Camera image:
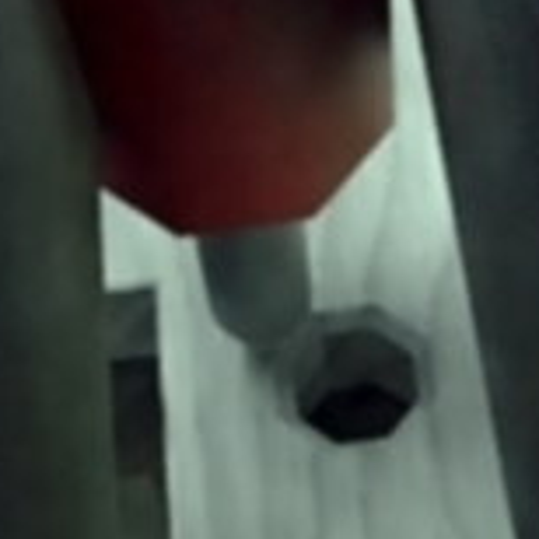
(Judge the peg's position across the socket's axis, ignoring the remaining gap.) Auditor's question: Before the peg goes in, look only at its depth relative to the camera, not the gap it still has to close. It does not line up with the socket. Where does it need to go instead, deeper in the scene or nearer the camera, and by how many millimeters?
Nearer the camera, 4 mm

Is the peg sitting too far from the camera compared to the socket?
Yes

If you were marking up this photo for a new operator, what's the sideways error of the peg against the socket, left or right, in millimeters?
Left, 5 mm

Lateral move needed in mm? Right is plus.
5 mm
